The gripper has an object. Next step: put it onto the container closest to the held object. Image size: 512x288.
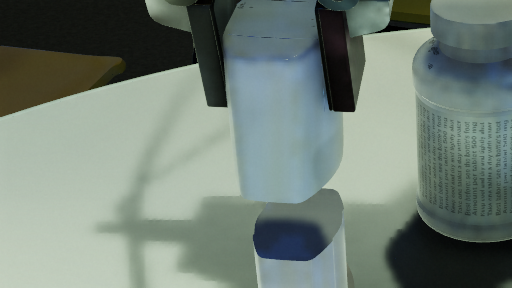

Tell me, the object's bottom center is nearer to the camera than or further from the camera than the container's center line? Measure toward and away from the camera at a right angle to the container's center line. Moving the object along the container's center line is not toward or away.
nearer
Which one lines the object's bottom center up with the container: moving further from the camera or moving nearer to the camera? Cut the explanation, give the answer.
further
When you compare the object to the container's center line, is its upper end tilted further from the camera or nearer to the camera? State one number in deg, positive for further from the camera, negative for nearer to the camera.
-1.7
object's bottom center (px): [289, 159]
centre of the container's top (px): [298, 221]
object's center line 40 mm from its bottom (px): [281, 32]
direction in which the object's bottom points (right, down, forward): [0.07, 0.86, 0.51]
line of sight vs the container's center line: 58.1 degrees
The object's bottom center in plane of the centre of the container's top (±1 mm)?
no
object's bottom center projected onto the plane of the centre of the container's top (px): [295, 232]
